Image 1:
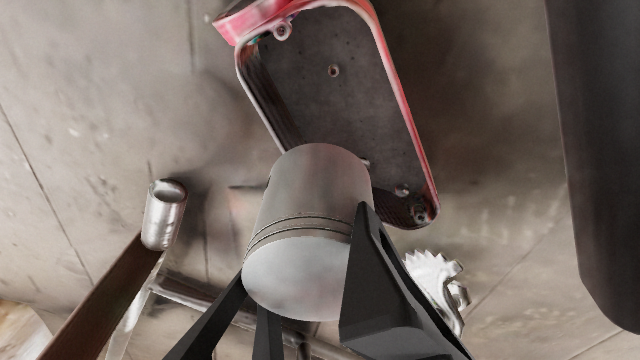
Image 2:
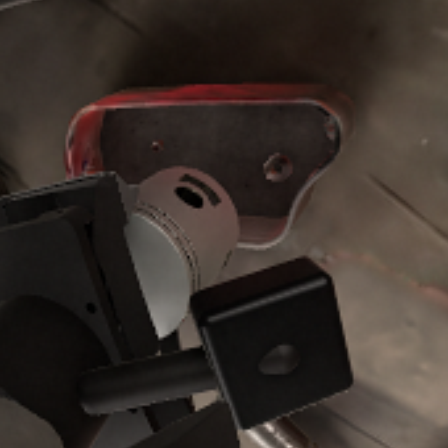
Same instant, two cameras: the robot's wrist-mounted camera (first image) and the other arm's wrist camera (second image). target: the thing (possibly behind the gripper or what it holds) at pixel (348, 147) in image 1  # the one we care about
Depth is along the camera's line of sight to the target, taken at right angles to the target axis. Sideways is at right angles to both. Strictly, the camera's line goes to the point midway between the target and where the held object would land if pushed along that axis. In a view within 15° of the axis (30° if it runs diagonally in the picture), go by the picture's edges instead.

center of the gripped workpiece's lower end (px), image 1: (319,186)
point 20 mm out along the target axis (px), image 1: (347,164)
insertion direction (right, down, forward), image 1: [0.10, -0.61, 0.78]
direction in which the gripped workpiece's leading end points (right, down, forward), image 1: [0.04, -0.61, 0.79]
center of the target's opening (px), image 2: (187,172)
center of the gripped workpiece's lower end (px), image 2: (184,224)
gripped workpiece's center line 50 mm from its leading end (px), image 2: (146,258)
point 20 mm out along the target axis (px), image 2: (173,183)
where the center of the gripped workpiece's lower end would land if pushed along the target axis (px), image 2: (200,208)
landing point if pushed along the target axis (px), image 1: (323,165)

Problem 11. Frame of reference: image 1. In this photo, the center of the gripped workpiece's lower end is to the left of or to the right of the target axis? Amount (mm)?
left, 16 mm

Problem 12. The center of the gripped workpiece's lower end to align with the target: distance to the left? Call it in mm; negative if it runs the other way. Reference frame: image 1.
-16

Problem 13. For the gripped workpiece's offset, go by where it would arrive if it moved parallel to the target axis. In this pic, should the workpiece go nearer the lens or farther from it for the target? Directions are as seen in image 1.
Nearer
